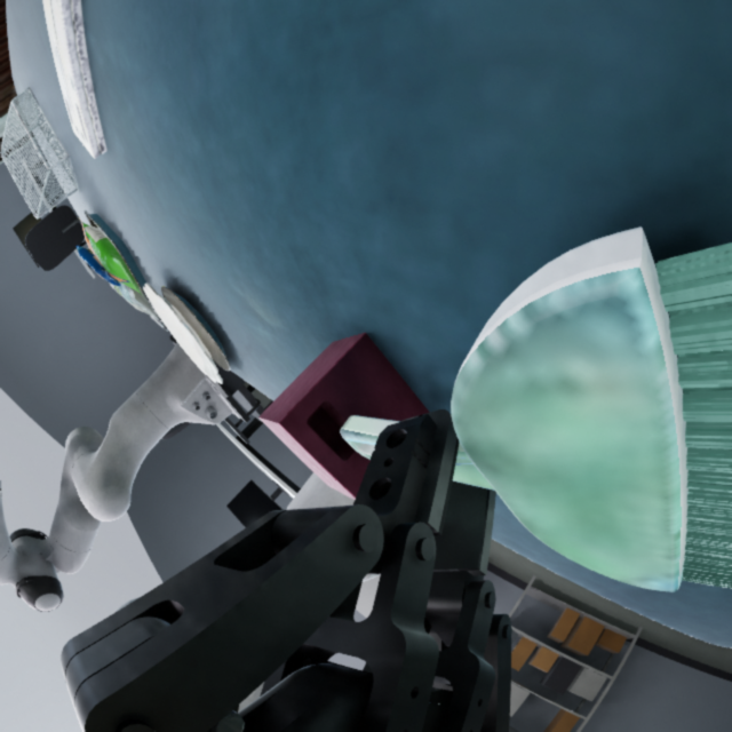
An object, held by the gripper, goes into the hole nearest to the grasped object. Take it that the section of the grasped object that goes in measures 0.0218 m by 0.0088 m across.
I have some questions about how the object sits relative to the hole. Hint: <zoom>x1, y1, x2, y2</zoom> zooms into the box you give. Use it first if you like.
<zoom>230, 280, 510, 560</zoom>
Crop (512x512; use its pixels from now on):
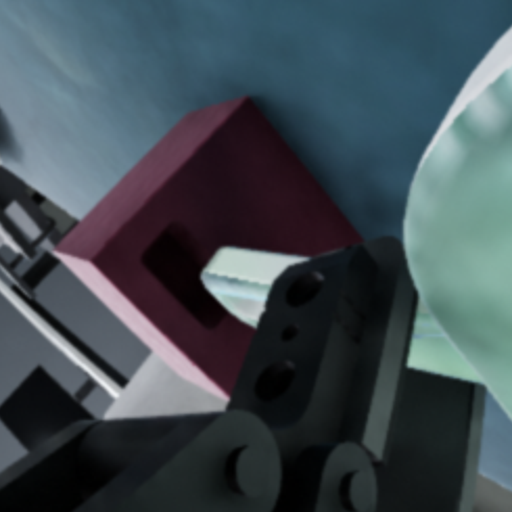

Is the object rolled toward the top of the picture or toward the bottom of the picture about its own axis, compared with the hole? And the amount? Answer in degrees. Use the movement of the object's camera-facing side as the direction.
Down, 3°

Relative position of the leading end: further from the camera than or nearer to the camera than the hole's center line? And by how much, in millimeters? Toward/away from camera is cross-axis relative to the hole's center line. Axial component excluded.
Further, 6 mm

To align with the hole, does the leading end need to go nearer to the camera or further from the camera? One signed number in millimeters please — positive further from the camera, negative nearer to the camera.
-6

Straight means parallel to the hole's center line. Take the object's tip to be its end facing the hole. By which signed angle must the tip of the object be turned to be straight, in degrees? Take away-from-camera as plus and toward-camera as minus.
+7°

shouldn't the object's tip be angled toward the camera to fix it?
no
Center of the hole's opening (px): [193, 276]
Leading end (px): [226, 286]
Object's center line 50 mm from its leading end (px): [382, 317]
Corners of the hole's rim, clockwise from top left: [175, 216], [245, 292], [210, 333], [137, 258]
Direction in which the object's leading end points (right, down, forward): [-0.59, 0.03, 0.81]
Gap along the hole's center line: 5 mm
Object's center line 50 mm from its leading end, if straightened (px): [359, 313]
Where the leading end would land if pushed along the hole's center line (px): [216, 283]
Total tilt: 7°
